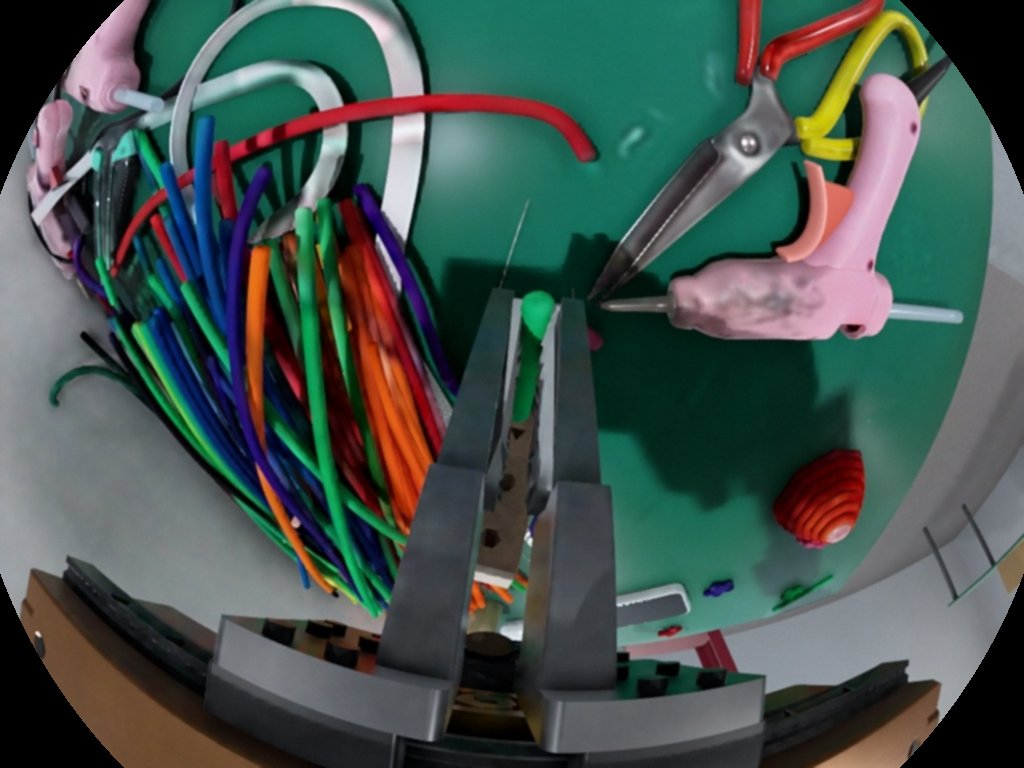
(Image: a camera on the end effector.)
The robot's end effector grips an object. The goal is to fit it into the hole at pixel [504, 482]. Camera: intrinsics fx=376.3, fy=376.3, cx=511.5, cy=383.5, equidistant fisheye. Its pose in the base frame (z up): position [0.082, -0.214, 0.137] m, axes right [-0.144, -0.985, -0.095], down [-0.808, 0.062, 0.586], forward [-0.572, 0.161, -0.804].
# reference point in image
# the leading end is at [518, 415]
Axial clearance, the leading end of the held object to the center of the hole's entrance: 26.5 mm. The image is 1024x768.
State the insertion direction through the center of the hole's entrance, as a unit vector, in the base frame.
[-0.93, 0.26, -0.25]
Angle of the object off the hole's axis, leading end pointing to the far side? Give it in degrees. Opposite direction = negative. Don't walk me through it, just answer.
5
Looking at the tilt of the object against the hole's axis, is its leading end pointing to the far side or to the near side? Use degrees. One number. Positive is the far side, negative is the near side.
5
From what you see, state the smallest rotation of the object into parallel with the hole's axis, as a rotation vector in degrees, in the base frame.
[2, 5, -1]
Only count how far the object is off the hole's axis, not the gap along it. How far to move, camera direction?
9 mm toward the camera.
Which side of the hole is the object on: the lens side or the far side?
the far side
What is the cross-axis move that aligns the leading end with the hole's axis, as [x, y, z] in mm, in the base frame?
[-2.1, 1.0, 8.9]
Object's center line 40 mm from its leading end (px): [535, 316]
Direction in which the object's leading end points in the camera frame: [-0.07, 0.55, 0.83]
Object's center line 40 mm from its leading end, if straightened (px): [540, 304]
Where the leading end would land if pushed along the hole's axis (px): [509, 458]
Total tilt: 5°
